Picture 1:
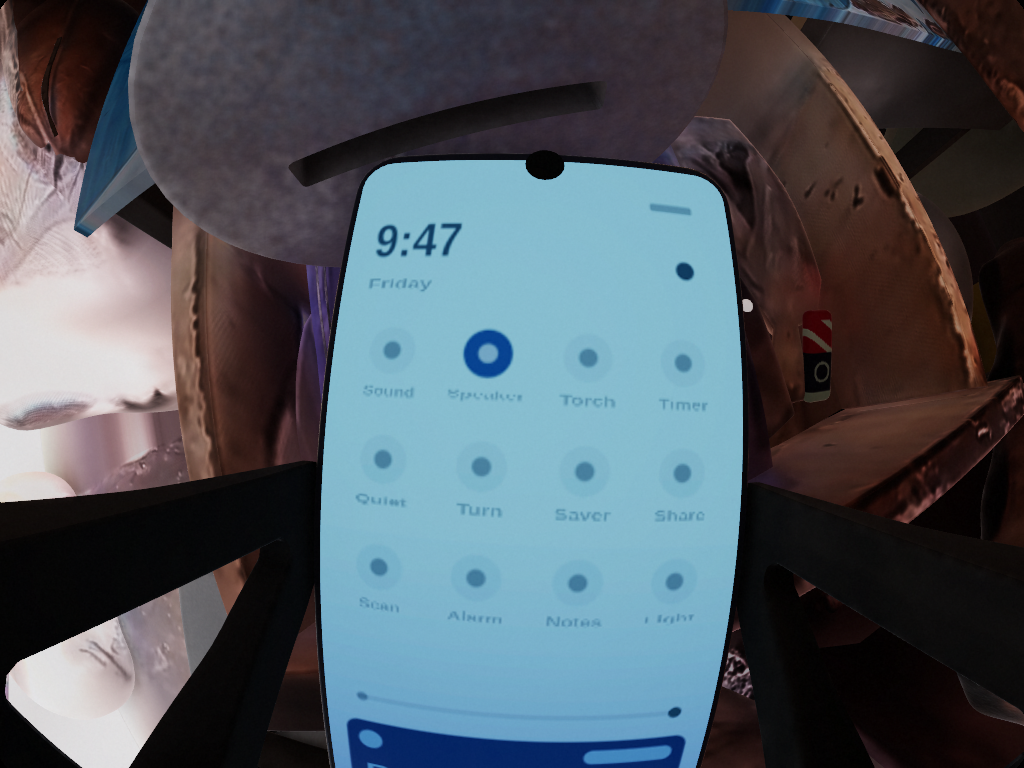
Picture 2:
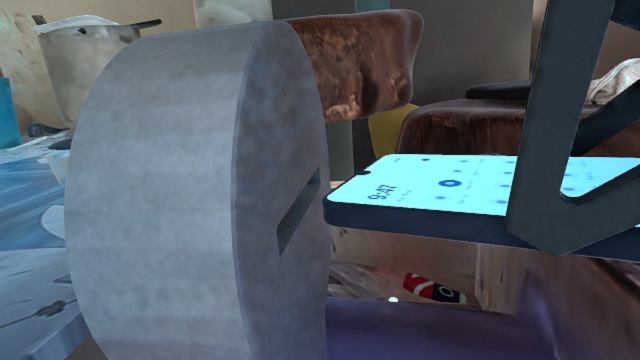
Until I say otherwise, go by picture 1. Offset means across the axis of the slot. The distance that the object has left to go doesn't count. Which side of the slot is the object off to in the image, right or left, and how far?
Right, 16 mm

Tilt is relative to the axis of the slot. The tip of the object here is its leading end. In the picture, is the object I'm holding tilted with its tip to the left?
No

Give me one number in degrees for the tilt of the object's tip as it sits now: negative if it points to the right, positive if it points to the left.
-17.9°

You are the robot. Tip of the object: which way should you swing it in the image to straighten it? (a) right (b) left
b
